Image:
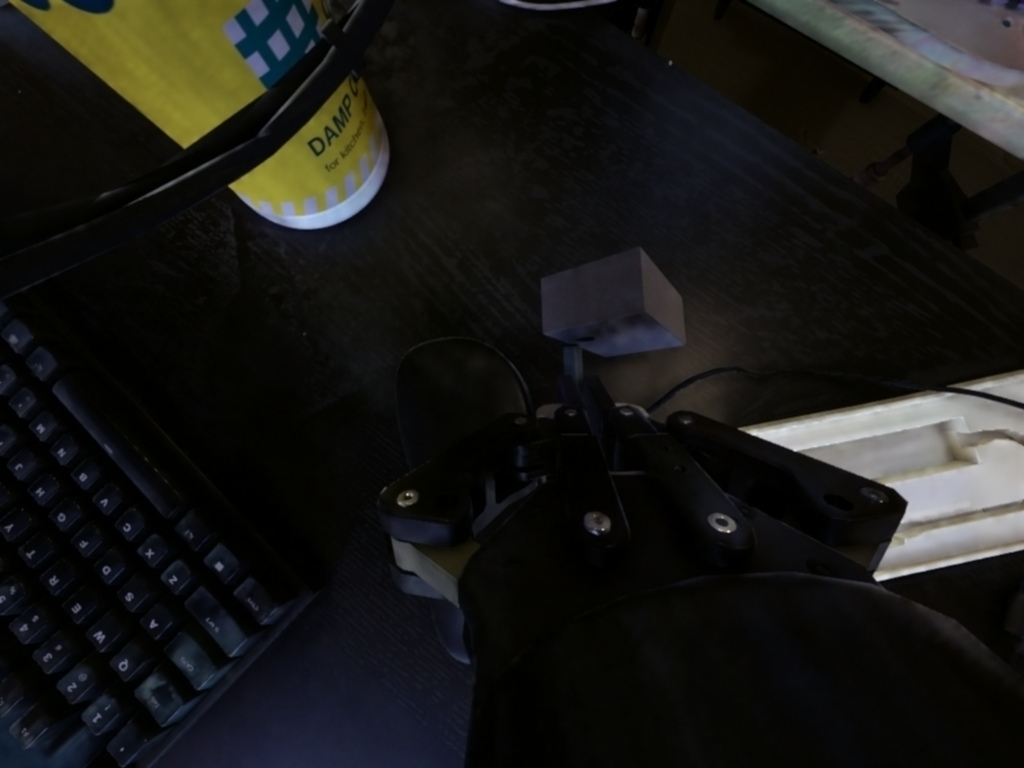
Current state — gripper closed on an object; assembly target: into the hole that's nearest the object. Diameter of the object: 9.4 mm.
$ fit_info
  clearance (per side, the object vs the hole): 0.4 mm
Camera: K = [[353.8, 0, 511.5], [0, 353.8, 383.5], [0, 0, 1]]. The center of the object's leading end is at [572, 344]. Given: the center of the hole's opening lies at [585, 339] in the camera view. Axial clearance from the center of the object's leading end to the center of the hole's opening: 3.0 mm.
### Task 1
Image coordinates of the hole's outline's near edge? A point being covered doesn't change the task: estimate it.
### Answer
[585, 336]

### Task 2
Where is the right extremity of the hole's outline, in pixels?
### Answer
[595, 338]

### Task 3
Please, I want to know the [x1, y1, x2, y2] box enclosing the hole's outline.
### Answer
[575, 336, 595, 341]

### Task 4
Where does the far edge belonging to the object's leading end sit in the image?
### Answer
[572, 346]

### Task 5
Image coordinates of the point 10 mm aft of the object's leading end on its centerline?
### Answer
[573, 363]

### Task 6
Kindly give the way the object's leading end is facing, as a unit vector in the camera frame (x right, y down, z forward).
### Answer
[-0.03, -0.99, 0.11]

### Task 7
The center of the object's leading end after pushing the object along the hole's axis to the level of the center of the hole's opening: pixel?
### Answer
[571, 338]

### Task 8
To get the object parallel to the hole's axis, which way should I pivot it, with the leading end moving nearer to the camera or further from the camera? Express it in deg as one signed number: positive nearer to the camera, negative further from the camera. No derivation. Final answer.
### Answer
-1

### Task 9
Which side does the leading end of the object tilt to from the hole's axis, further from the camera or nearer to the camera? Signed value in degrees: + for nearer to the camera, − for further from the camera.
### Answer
+1

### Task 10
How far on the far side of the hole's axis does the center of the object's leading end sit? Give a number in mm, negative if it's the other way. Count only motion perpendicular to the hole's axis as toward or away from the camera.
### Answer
-3

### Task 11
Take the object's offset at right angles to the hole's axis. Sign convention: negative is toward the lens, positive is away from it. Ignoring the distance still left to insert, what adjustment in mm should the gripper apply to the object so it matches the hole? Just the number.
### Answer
3

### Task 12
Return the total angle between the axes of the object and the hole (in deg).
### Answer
1 degree
